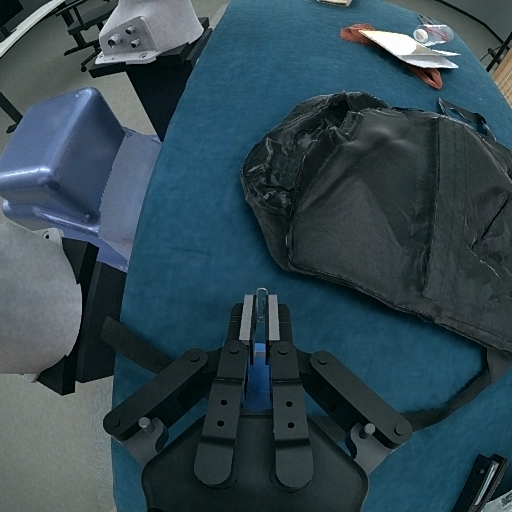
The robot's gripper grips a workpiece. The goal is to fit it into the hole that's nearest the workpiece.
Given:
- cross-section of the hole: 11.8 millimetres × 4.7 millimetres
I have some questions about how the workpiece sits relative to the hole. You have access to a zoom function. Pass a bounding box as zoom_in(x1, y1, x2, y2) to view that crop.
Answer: zoom_in(210, 280, 330, 400)
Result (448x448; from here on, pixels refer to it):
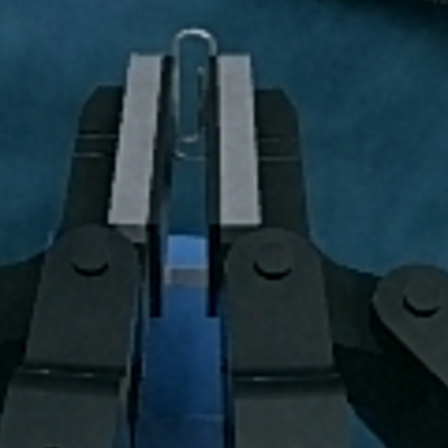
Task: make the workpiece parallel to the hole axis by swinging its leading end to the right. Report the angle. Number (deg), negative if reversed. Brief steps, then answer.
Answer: Leading end at (190, 161)
30 mm back along its center line: (191, 29)
If it were straight, that would be at (195, 6)
The difference has a component of 3.0 px to the left
At about 6.25 px/mm, that's 3.0 / 6.25 = 0.5 mm
Its tail end leans asin(0.5 / 30) = 1° that way, so its leading end points to the right
Final answer: -1
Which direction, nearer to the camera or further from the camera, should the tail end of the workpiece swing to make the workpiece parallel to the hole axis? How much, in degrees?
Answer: 14° further
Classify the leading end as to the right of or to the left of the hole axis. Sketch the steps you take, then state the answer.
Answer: Leading end at (190, 161), hole at (197, 276)
Gap along the axis ≈ 28.1 mm
Pushed straight in, it lands at (185, 282)
Its miss has a component of 11.6 px to the left
Scale that way ≈ 5.22 px/mm
Offset = 11.6 / 5.22 = 2.2 mm
Final answer: left
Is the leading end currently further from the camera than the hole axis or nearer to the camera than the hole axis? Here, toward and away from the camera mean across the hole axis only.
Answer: nearer
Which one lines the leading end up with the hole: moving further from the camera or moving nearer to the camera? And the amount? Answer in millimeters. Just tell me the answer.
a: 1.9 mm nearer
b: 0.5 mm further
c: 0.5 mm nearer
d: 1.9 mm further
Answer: d
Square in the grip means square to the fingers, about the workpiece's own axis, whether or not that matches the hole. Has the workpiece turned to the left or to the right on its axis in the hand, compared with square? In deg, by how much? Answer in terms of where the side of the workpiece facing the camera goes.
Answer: Unclear from this view: probably between 15° left and 19° right. A closer look or another angle would help.
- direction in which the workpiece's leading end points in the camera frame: [0.01, 0.85, 0.52]
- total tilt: 14°
